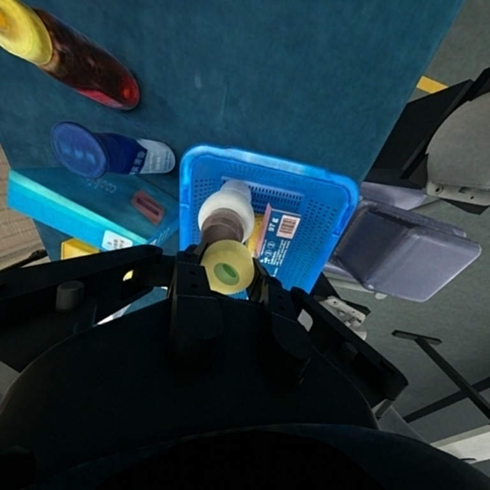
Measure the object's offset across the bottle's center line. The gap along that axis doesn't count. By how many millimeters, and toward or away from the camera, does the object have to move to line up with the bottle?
8.1 mm toward the camera.
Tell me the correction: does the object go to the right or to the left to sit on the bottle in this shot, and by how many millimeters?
To the left, 11.1 millimeters
